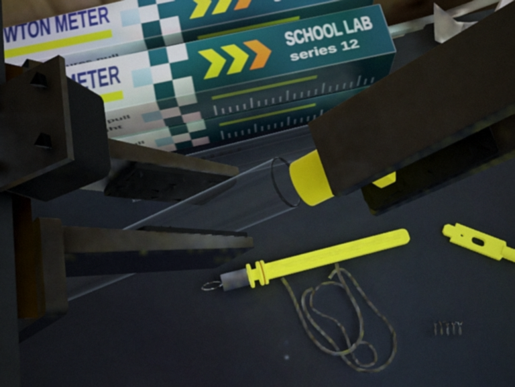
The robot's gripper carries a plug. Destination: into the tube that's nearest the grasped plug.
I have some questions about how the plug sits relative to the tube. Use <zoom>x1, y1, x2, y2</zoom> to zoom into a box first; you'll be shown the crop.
<zoom>230, 130, 370, 270</zoom>
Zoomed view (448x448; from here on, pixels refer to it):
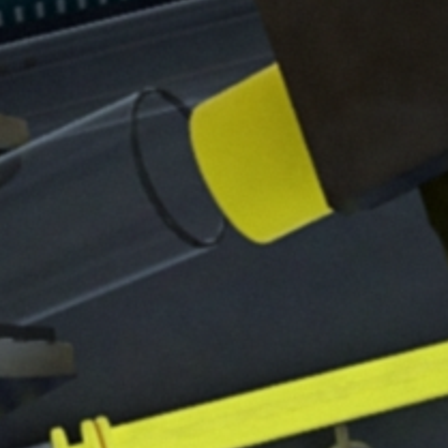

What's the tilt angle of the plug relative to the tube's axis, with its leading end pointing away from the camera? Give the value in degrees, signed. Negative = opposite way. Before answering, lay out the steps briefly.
Leading end at (230, 174)
10 mm back along its center line: (312, 133)
If it were straight, that would be at (312, 139)
The difference has a component of 3.1 px further from the camera
At about 3.67 px/mm, that's 3.1 / 3.67 = 0.8 mm
Its rear end leans asin(0.8 / 10) = 5° that way, so its leading end points nearer to the camera
So: -5

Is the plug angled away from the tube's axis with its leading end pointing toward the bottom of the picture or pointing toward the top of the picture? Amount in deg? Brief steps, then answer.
Leading end at (230, 174)
10 mm back along its center line: (312, 133)
If it were straight, that would be at (312, 139)
The difference has a component of 5.9 px toward the top of the picture
At about 9.78 px/mm, that's 5.9 / 9.78 = 0.6 mm
Its rear end leans asin(0.6 / 10) = 3° that way, so its leading end points toward the bottom of the picture
So: down, 3°

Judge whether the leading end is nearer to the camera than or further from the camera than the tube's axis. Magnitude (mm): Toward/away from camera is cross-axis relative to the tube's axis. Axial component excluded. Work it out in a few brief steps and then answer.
Leading end at (230, 174), tube at (183, 166)
Gap along the axis ≈ 7.0 mm
Pushed straight in, it lands at (175, 198)
Its miss has a component of 20.3 px nearer to the camera
Scale that way ≈ 4.09 px/mm
Offset = 20.3 / 4.09 = 5.0 mm
So: nearer, 5.0 mm

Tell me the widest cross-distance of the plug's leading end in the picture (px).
153 px

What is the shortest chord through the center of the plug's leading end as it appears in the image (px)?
52 px

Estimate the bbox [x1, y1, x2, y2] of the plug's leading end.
[188, 106, 271, 244]

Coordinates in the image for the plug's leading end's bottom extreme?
(265, 243)

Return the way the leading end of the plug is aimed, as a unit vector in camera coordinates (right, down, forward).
[-0.81, 0.42, 0.41]

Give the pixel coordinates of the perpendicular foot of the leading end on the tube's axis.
(237, 143)
